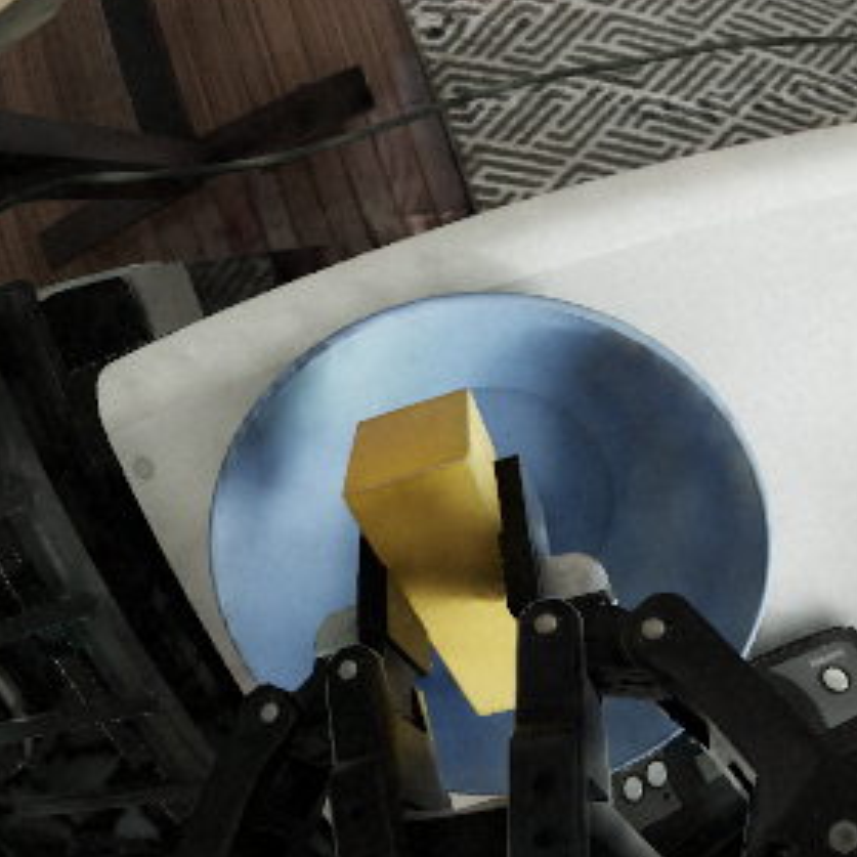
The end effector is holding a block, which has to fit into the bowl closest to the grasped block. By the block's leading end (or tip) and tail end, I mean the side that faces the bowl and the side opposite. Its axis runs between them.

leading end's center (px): (471, 533)
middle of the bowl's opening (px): (490, 594)
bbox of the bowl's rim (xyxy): [215, 304, 765, 790]
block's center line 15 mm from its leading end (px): (473, 574)
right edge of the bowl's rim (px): (760, 600)
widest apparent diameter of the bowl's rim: 550 px
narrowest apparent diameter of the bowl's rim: 486 px
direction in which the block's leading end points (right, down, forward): [-0.07, -0.62, 0.78]
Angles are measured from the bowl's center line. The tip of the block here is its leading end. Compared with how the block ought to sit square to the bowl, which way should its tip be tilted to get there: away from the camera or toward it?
Away from the camera
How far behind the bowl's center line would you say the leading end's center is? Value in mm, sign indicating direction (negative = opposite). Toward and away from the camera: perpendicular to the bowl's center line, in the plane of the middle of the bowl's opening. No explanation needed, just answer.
-25.3
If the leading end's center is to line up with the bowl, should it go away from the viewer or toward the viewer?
away
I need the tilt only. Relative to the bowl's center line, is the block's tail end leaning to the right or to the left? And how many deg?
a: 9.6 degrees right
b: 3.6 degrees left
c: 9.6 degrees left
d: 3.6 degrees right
d
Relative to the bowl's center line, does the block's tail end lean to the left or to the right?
right
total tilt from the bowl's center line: 16.2 degrees
